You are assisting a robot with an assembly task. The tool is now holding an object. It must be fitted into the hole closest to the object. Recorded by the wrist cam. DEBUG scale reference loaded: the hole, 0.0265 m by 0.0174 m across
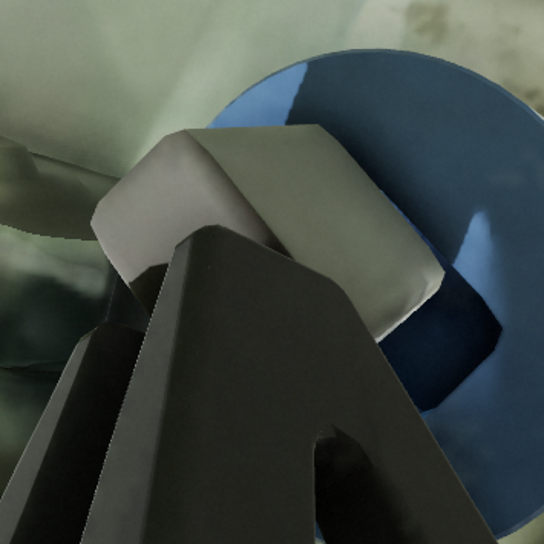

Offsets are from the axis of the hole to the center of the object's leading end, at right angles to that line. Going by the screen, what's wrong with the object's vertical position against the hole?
It's high
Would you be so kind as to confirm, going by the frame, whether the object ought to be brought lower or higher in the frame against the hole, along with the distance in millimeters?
Lower, 6.4 mm
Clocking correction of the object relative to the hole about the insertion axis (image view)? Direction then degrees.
CCW 3 deg
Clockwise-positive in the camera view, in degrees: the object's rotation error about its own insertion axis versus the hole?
3°
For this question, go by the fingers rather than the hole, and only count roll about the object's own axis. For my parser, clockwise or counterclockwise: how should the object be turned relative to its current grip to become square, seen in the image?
clockwise
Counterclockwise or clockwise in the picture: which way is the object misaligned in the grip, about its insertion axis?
counterclockwise
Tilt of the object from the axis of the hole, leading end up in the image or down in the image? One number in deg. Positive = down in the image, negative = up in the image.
-5
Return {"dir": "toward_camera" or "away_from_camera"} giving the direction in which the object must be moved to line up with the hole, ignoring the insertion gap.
{"dir": "toward_camera"}
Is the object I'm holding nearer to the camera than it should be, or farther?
It's farther than it should be.
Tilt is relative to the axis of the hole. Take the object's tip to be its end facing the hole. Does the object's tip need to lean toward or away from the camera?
It needs to lean away from the camera.
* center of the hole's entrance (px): (366,289)
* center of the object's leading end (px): (343,230)
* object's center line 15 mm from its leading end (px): (297,246)
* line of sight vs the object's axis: 19°
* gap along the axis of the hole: 1.9 mm
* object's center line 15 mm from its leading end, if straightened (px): (300,232)
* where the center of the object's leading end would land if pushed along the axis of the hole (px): (348,230)
